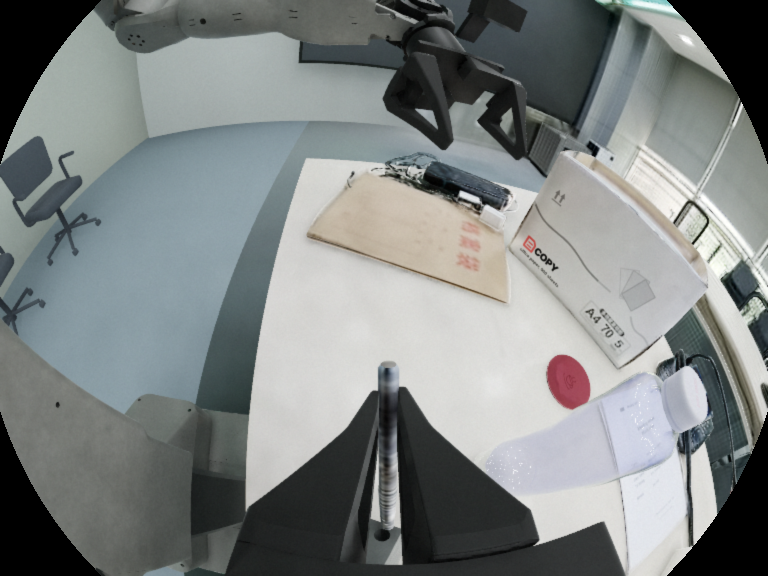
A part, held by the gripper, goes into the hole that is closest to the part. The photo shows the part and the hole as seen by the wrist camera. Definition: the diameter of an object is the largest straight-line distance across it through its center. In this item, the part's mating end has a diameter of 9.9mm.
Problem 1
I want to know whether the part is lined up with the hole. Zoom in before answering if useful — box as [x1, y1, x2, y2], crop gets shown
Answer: [330, 460, 430, 560]
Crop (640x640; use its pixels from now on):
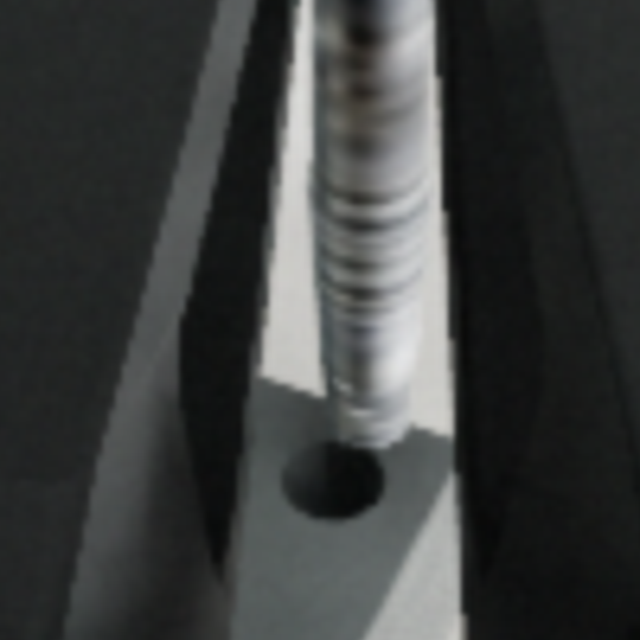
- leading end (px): (368, 421)
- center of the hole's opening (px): (333, 480)
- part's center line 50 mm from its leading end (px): (370, 164)
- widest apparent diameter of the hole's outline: 105 px
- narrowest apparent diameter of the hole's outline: 80 px
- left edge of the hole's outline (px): (280, 482)
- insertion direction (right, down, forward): [0.03, 0.98, 0.19]
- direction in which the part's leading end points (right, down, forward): [0.00, 0.97, 0.23]
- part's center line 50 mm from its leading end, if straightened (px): (353, 146)
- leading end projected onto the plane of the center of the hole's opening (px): (369, 448)
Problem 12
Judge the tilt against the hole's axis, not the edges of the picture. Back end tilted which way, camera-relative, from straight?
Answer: Toward the camera.
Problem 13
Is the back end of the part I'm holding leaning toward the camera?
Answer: Yes.
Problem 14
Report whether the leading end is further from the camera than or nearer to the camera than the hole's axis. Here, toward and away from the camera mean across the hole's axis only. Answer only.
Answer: further
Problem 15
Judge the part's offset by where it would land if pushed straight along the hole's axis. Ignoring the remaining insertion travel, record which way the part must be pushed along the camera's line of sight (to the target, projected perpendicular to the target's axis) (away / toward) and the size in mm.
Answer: Toward, 4 mm
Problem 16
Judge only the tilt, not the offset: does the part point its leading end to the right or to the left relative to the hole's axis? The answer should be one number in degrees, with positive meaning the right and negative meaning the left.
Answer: -2
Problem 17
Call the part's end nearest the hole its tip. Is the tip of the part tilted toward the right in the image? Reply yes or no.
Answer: no
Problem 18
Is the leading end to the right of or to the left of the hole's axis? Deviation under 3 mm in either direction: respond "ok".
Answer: right
